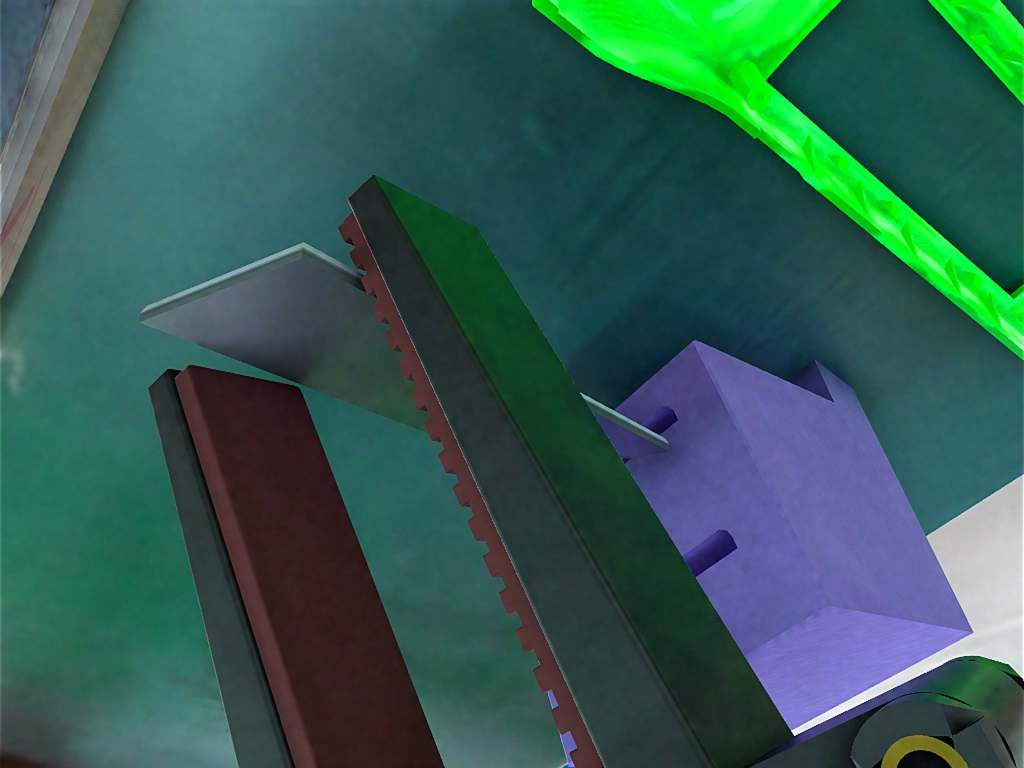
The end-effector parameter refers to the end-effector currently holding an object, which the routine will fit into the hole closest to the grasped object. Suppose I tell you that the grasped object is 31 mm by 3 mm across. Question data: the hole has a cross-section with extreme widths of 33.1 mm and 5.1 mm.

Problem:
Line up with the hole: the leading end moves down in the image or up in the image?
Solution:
up
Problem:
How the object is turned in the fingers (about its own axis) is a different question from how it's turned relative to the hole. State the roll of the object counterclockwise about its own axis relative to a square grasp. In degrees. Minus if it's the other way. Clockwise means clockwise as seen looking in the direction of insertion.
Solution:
-23.5
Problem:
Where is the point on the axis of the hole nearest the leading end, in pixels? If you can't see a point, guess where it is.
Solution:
(586, 447)
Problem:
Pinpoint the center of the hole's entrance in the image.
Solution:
(617, 456)
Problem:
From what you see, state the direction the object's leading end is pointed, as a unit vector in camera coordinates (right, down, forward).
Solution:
[0.58, 0.29, 0.76]
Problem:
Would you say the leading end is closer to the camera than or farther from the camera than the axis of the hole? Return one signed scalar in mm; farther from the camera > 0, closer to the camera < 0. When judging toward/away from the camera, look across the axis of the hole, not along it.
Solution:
-4
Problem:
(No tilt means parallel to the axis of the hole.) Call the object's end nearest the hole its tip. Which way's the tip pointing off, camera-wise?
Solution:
Away from the camera.
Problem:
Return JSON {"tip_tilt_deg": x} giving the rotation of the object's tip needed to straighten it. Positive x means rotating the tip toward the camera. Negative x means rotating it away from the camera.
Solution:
{"tip_tilt_deg": 11.7}
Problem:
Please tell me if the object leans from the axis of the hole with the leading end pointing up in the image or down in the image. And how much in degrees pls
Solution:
down, 4.5 degrees
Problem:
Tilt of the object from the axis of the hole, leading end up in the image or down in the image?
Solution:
down
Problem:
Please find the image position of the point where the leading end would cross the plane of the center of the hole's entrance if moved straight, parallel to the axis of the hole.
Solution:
(630, 465)
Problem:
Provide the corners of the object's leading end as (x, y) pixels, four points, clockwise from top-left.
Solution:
(534, 460), (668, 436), (669, 451), (534, 474)
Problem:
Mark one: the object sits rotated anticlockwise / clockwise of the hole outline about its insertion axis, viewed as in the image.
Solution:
clockwise
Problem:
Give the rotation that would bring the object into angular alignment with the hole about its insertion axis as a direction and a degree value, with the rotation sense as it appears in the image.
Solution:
anticlockwise 23.4 deg
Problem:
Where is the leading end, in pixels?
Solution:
(598, 456)
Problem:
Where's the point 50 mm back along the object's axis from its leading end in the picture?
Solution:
(439, 384)
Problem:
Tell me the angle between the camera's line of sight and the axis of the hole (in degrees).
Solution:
43.8 degrees
